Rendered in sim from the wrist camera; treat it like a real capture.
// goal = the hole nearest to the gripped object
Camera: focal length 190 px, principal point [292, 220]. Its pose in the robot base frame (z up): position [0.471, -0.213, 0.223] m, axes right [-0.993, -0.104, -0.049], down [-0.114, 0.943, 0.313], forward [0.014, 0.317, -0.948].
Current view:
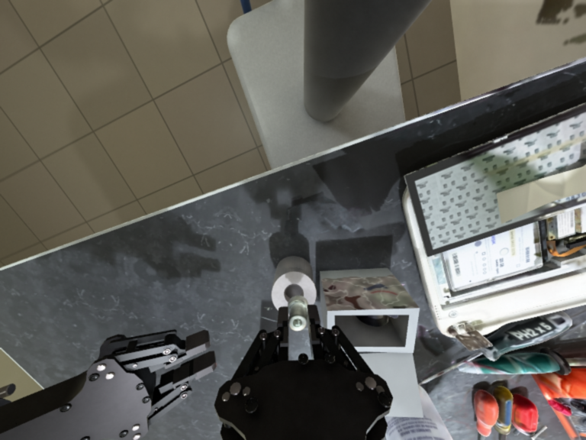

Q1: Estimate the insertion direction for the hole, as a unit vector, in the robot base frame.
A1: [0.05, 0.34, -0.94]

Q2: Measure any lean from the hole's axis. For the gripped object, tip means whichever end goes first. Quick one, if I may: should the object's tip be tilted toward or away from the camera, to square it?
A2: Away

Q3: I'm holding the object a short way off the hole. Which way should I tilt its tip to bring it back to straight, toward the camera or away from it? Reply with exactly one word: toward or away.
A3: away

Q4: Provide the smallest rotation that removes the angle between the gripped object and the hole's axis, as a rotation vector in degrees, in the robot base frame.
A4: [13, 1, 1]

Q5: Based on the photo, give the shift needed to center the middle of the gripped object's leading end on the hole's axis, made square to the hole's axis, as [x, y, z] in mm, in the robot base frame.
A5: [3.2, -2.1, -0.6]

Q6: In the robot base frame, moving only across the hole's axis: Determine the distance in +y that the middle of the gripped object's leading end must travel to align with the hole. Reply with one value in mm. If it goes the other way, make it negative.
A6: -2.1

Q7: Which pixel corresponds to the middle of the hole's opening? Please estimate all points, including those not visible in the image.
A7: [294, 294]

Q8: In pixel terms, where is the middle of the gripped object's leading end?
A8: [298, 304]

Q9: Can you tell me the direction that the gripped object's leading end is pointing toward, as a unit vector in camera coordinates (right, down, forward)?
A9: [-0.04, -0.21, 0.98]

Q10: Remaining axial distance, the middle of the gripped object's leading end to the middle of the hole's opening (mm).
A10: Unclear from this far: roughly 4 to 27 mm. A closer look would help.

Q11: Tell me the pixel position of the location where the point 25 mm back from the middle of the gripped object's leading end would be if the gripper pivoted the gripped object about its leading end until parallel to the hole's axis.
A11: [300, 317]

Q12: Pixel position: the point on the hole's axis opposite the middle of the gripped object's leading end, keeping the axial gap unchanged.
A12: [295, 301]

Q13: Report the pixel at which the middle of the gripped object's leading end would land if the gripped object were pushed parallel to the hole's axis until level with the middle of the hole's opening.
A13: [296, 296]
